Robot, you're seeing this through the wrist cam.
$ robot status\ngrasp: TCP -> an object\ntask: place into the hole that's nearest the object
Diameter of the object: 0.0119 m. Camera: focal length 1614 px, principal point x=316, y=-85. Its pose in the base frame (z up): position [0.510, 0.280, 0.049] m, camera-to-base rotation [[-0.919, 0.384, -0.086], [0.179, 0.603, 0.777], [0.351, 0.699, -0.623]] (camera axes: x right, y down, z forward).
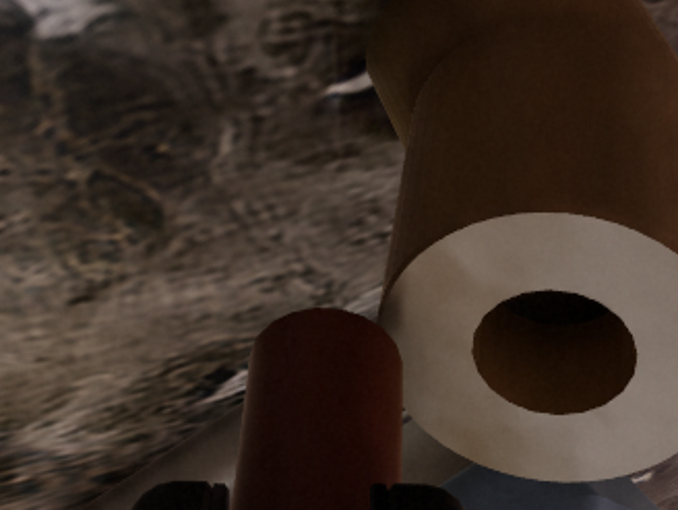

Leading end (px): x=326, y=354
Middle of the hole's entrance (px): x=553, y=353
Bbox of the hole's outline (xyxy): [472, 290, 636, 414]
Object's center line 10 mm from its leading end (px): x=320, y=452
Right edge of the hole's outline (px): x=636, y=365
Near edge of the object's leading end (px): x=330, y=296
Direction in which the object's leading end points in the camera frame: [0.05, -0.48, 0.88]
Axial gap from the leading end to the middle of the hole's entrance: 3 mm
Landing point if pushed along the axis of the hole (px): x=331, y=331
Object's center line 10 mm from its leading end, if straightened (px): x=306, y=450
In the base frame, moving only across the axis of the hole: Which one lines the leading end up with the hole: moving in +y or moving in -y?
+y
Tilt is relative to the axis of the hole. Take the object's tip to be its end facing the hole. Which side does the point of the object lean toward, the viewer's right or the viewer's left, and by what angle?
The viewer's left, 6°
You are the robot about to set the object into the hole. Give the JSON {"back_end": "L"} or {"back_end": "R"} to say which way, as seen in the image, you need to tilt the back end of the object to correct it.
{"back_end": "L"}
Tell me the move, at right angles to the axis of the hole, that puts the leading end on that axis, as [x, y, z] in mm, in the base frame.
[-15.4, 2.0, 8.4]
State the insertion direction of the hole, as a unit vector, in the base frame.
[-0.39, 0.43, -0.82]
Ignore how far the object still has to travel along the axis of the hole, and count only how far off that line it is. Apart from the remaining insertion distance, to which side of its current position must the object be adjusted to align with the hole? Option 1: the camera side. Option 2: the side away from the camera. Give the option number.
1
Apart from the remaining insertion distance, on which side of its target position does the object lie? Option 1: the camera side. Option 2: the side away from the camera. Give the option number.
2
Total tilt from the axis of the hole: 6°
